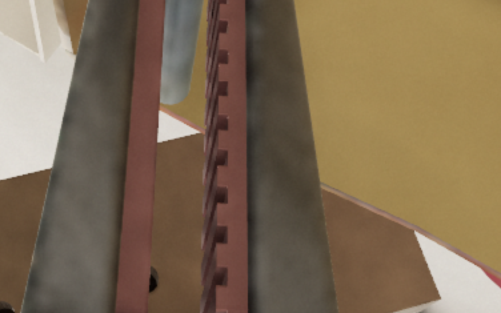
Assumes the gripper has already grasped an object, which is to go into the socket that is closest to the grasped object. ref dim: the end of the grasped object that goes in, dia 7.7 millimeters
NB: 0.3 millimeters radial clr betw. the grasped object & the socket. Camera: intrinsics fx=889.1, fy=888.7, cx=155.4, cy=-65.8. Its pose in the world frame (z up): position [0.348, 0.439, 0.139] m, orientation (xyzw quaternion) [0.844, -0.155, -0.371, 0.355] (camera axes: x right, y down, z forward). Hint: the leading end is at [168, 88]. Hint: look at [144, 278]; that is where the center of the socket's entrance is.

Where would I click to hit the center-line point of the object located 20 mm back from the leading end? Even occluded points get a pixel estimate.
[175, 29]
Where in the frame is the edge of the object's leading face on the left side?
[147, 88]
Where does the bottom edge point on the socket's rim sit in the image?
[144, 293]
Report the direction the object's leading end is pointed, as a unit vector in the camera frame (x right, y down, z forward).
[-0.05, 0.63, 0.77]
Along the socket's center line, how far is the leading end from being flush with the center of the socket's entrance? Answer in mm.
Unclear from nearly end-on: probably 113 to 142 mm. A look from the side would settle it.
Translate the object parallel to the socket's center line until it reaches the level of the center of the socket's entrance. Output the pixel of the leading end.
[147, 247]
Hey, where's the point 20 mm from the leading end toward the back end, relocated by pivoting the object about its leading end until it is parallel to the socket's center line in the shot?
[174, 42]
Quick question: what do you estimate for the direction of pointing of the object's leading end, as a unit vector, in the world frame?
[-0.60, -0.79, 0.11]
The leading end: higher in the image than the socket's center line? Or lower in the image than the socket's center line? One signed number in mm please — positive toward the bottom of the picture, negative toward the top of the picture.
-9
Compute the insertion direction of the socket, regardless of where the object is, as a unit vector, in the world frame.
[-0.65, -0.76, 0.00]
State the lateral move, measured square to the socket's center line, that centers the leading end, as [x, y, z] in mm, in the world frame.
[3.1, -2.6, 8.1]
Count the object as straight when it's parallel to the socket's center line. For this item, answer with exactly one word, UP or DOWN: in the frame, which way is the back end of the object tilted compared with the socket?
UP
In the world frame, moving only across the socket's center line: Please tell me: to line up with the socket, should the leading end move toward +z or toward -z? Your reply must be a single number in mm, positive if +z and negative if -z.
8
